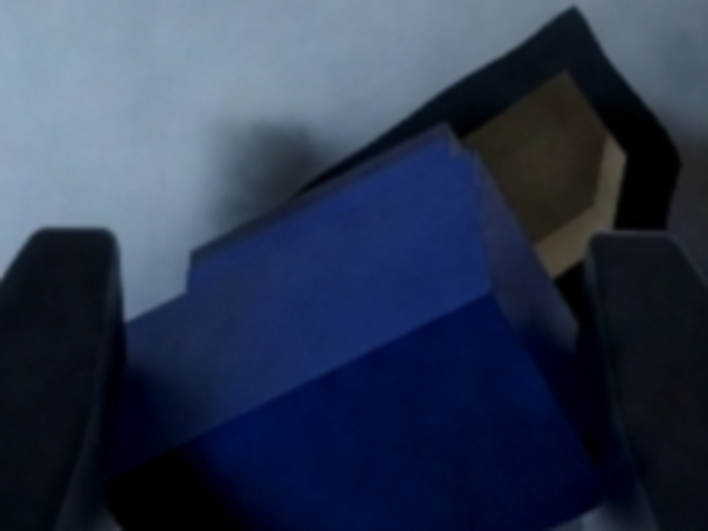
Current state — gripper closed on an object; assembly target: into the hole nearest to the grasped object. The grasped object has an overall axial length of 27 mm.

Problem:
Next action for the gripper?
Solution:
Tilt the object's rear end 13.7° up in the image, pivoting on its leading end. Shift the object 8 mm right. Then guide it straight in.
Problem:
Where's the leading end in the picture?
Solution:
(350, 243)
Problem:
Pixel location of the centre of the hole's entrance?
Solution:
(483, 226)
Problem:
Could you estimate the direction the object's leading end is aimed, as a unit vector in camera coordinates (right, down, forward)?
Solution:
[0.05, -0.28, 0.96]
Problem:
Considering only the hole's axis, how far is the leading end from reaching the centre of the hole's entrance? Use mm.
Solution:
Can't tell exactly when looking along the axis: roughly 0 to 13 mm. A side view would help.
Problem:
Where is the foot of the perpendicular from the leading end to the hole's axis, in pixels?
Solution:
(486, 242)
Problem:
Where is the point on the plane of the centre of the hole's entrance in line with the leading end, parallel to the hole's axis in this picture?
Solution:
(351, 228)
